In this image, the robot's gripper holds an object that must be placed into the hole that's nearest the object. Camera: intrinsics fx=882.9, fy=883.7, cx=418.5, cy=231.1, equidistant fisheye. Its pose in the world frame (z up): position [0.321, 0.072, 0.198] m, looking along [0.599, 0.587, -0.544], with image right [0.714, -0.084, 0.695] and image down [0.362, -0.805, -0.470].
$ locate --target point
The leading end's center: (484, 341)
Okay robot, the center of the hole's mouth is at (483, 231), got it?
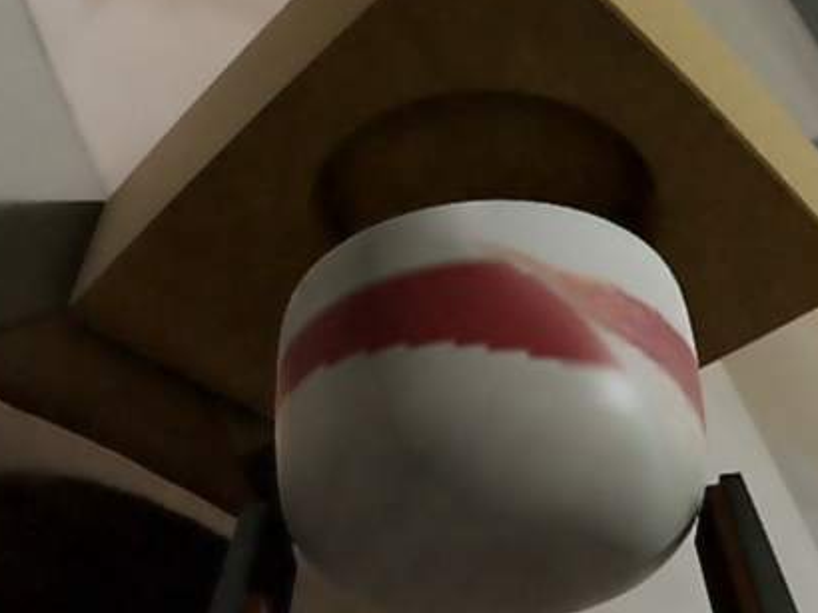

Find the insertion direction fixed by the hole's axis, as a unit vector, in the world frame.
[0.18, 0.98, 0.00]

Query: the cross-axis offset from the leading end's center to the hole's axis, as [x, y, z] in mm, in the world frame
[2.4, -0.4, -2.1]

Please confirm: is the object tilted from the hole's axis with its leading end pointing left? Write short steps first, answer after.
Leading end at (484, 341)
50 mm back along its center line: (500, 587)
If it were straight, that would be at (483, 588)
The difference has a component of 17.5 px right
At about 6.19 px/mm, that's 17.5 / 6.19 = 2.8 mm
Its back end leans asin(2.8 / 50) = 3° that way, so its leading end points left
Answer: yes

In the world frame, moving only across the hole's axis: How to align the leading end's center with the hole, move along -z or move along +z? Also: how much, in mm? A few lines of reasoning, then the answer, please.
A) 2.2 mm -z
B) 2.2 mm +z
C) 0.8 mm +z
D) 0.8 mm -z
Move right ≈ 0.1 mm, along [0.66, -0.12, 0.74]
Move farther from the camera ≈ 3.3 mm, along [0.73, -0.13, -0.68]
z: 0.1 × 0.74 + 3.3 × -0.68 = -2.2 mm
Answer: A

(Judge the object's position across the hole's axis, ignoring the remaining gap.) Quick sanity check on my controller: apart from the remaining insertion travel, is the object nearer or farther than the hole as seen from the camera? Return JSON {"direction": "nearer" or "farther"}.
{"direction": "nearer"}

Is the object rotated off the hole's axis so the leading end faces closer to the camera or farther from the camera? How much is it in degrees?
0°

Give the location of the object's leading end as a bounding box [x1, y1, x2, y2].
[284, 197, 681, 442]

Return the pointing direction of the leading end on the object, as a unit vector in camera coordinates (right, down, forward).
[-0.01, -0.72, 0.69]

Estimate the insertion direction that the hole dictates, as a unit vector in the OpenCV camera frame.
[0.04, -0.73, 0.68]

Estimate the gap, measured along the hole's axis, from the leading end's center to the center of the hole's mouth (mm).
32.2 mm
